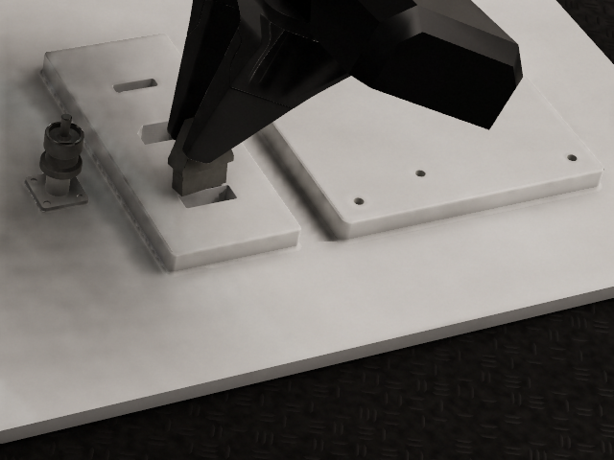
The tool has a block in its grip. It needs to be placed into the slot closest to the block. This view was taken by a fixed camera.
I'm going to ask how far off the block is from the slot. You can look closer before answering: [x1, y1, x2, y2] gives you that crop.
[110, 110, 260, 260]
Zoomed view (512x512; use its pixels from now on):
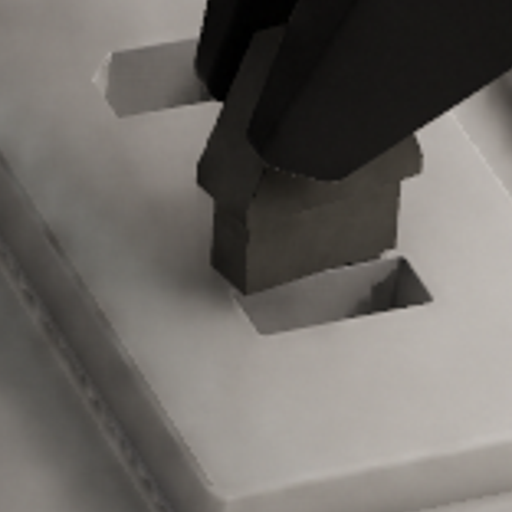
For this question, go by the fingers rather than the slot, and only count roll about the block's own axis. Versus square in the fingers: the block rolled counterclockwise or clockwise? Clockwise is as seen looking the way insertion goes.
Counterclockwise
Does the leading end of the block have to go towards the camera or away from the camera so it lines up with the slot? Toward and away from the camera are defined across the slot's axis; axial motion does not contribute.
Towards
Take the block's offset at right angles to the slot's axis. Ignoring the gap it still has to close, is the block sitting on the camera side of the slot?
No
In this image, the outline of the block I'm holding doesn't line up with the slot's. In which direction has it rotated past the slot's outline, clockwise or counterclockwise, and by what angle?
Counterclockwise, 8°.
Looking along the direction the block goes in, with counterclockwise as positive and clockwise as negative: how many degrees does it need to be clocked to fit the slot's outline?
-8°
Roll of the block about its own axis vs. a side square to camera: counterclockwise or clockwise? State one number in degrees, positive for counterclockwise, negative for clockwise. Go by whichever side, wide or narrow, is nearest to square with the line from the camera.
36
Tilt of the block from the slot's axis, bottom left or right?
Right
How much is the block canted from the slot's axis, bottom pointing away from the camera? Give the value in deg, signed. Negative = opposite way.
-5
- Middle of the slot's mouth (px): (332,294)
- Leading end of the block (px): (303,256)
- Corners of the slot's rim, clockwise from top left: (229,288), (403,254), (434,301), (260,335)
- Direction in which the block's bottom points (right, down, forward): [-0.09, 0.82, 0.57]
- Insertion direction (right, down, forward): [-0.16, 0.75, 0.64]
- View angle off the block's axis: 56°
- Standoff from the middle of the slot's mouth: 1.1 mm
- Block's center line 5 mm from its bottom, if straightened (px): (310,218)
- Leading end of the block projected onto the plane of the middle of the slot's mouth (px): (302,264)
